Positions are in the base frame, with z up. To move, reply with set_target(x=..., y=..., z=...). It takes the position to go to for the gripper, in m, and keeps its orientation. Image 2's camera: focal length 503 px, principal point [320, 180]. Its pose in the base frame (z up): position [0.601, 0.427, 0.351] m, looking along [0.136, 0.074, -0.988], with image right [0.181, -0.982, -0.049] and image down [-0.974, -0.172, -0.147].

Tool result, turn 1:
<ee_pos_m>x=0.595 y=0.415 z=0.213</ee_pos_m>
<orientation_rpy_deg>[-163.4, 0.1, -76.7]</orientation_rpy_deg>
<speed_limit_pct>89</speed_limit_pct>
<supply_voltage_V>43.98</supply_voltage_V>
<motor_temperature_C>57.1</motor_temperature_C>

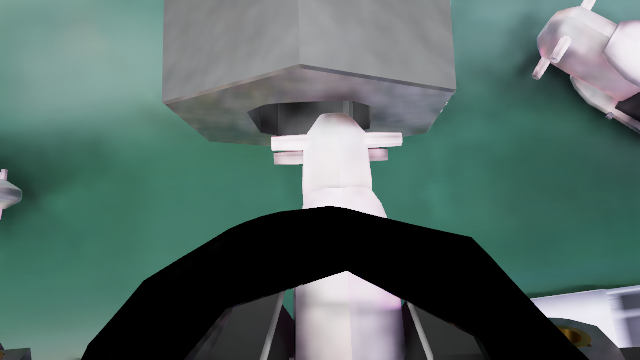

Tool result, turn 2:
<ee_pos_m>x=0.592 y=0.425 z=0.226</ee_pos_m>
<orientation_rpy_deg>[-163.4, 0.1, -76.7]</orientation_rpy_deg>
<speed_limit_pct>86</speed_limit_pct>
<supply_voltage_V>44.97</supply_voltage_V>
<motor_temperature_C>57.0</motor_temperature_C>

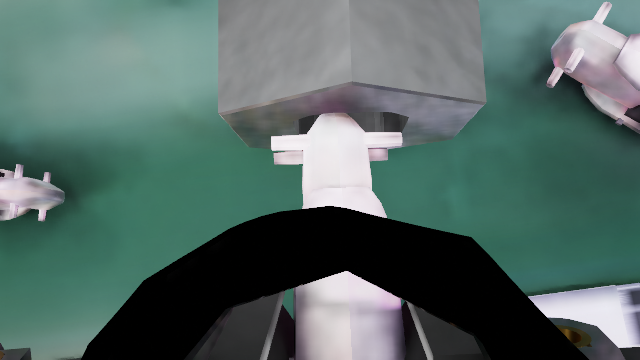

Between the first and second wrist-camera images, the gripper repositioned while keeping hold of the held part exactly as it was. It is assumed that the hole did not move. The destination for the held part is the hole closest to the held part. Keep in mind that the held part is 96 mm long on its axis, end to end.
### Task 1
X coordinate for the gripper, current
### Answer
0.592
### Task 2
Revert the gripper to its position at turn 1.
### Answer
set_target(x=0.595, y=0.415, z=0.213)
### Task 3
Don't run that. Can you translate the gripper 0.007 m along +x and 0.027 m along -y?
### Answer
set_target(x=0.599, y=0.398, z=0.226)
